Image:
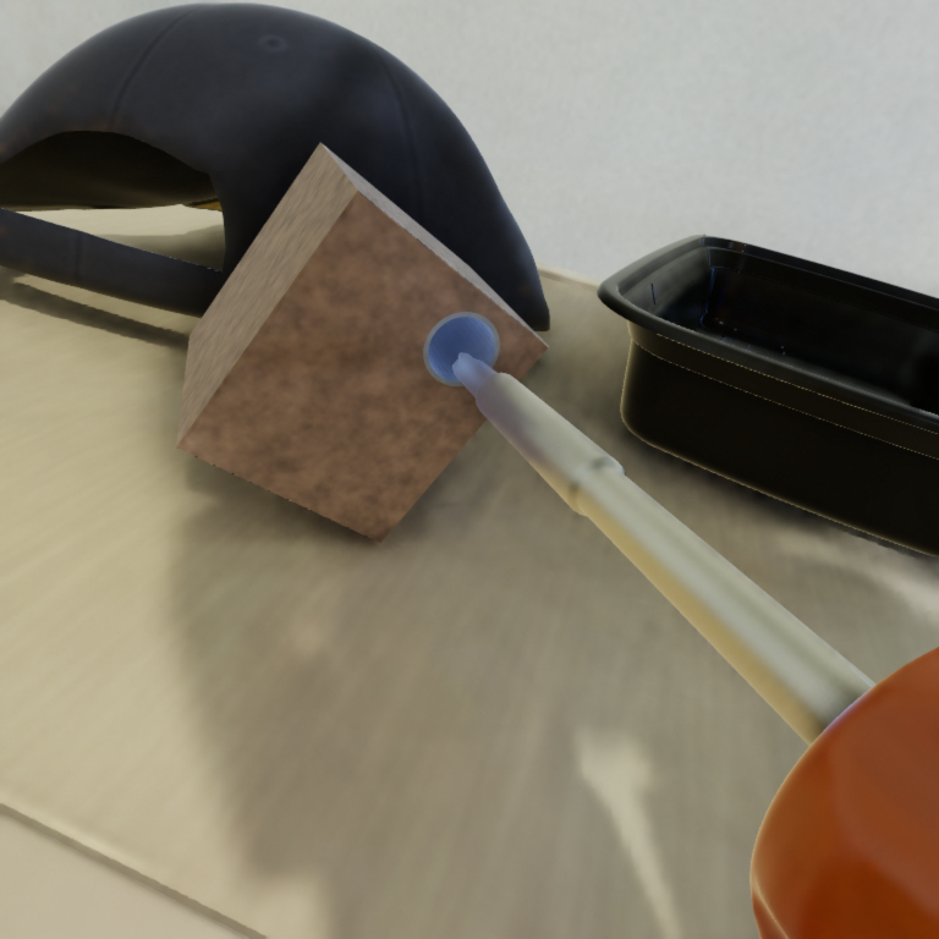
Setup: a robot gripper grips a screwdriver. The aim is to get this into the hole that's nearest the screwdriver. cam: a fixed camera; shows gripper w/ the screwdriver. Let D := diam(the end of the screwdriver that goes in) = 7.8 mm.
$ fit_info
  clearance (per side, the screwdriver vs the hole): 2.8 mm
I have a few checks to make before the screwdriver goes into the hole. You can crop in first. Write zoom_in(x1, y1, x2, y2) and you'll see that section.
zoom_in(330, 260, 540, 470)
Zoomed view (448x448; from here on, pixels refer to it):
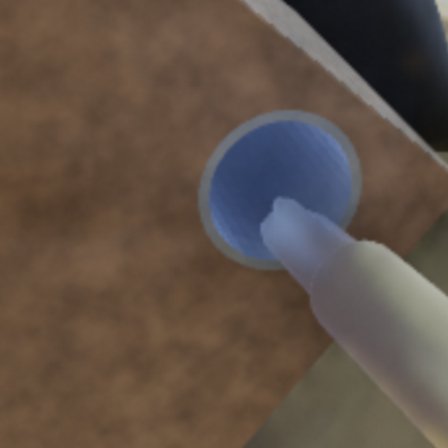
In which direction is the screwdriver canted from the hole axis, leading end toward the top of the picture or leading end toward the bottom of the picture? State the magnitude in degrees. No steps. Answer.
8 deg down
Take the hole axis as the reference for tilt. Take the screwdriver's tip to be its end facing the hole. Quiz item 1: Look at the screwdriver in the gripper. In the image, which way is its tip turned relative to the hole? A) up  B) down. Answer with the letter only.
B
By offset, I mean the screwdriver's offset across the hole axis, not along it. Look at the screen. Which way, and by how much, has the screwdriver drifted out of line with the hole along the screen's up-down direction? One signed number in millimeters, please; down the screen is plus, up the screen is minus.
+1.6 mm
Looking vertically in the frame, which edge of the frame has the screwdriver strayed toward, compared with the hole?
The bottom edge
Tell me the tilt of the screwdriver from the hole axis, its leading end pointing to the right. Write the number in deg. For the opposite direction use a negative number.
-1
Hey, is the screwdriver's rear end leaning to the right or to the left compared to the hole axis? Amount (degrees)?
1 deg right
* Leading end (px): [275, 212]
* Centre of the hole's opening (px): [281, 192]
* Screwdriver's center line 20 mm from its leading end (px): [349, 281]
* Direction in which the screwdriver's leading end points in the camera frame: [-0.30, -0.41, 0.86]
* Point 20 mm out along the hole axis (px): [352, 292]
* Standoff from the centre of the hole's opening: 0.7 mm
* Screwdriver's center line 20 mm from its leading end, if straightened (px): [345, 315]
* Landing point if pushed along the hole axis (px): [273, 209]
